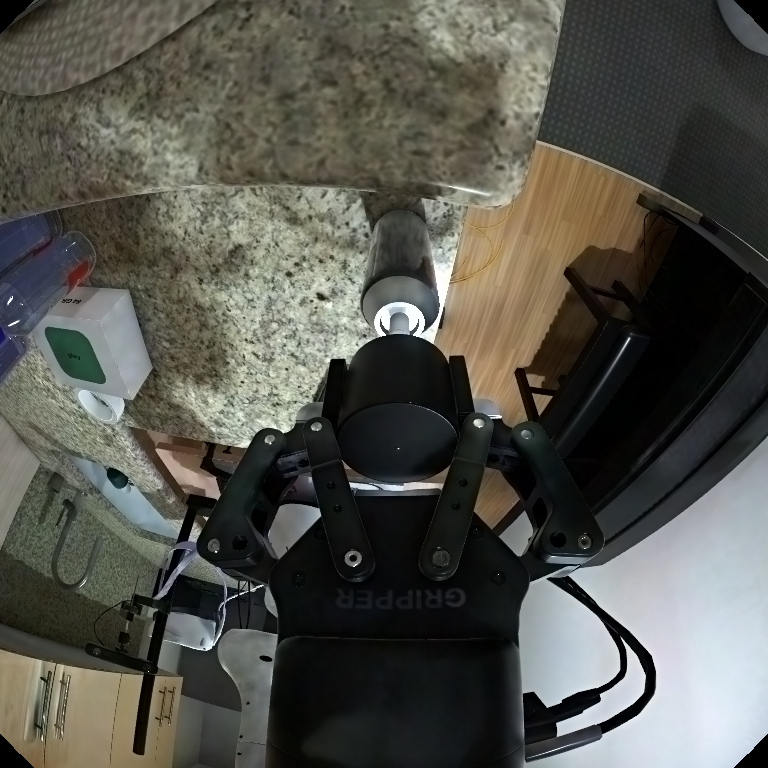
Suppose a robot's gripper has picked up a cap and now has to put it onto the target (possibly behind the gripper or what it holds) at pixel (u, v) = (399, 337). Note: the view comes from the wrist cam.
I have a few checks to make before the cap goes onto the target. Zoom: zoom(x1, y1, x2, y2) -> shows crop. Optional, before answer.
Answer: zoom(300, 290, 490, 480)
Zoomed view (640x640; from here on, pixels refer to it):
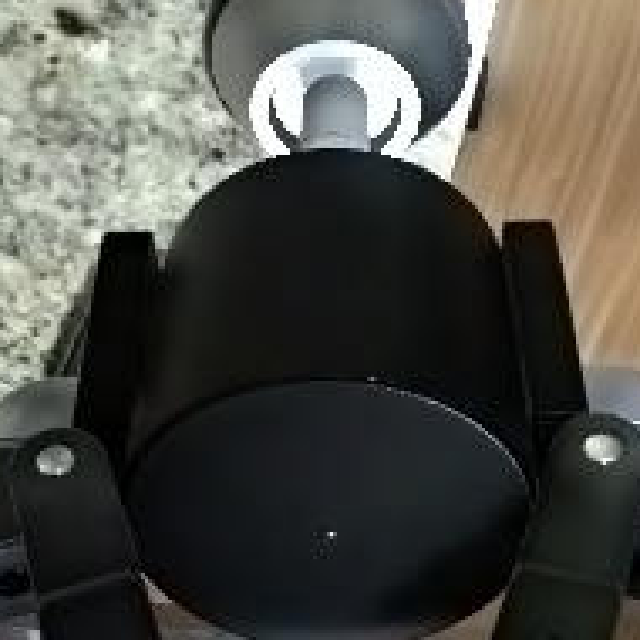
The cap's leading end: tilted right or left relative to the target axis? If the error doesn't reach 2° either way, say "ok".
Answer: ok
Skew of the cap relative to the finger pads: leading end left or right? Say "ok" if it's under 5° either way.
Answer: ok
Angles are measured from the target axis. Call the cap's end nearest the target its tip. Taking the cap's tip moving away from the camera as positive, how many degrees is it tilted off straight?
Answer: 6°
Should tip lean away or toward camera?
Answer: toward
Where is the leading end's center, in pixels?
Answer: (334, 294)
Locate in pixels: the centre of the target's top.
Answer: (334, 160)
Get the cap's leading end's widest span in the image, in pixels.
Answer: 343 px
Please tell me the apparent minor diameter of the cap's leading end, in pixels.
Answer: 270 px
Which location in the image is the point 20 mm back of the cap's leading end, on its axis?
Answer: (332, 385)
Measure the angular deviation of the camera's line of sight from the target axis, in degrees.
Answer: 38°
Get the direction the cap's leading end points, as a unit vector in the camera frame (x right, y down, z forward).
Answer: [0.05, -0.63, 0.77]
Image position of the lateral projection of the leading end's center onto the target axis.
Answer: (331, 292)
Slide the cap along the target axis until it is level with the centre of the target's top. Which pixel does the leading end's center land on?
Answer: (337, 162)
